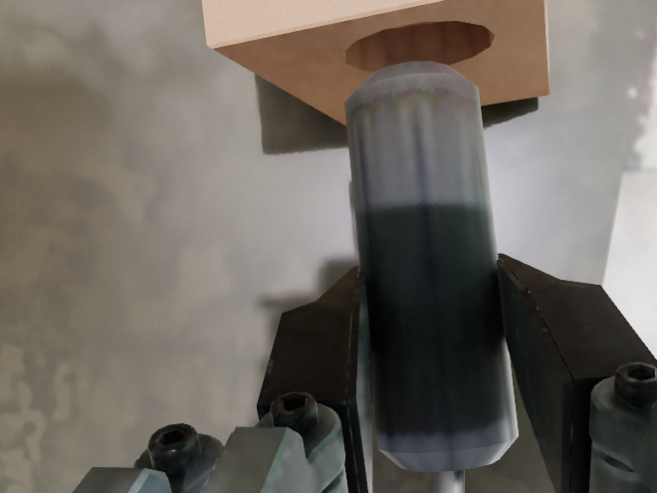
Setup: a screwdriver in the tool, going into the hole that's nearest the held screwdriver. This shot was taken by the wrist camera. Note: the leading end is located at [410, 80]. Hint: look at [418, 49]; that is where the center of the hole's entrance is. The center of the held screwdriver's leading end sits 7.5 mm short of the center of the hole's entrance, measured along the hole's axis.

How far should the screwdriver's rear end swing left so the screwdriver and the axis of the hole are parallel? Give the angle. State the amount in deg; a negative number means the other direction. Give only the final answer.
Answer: -1
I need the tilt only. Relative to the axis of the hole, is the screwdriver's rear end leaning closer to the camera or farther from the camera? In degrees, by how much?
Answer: Closer, 7 degrees
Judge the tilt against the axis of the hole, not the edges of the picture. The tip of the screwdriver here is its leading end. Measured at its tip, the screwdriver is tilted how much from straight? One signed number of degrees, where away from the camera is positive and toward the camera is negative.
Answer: +7°
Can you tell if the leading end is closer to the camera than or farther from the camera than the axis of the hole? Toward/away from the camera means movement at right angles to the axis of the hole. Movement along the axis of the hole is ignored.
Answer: Closer
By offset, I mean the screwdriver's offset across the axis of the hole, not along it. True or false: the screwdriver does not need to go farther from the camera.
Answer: False
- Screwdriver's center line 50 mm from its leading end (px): [431, 323]
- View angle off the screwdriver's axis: 68 degrees
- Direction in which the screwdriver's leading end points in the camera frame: [-0.08, -0.99, 0.08]
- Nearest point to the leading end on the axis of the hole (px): [421, 85]
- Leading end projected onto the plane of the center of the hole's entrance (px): [406, 43]
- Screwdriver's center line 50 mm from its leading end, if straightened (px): [434, 322]
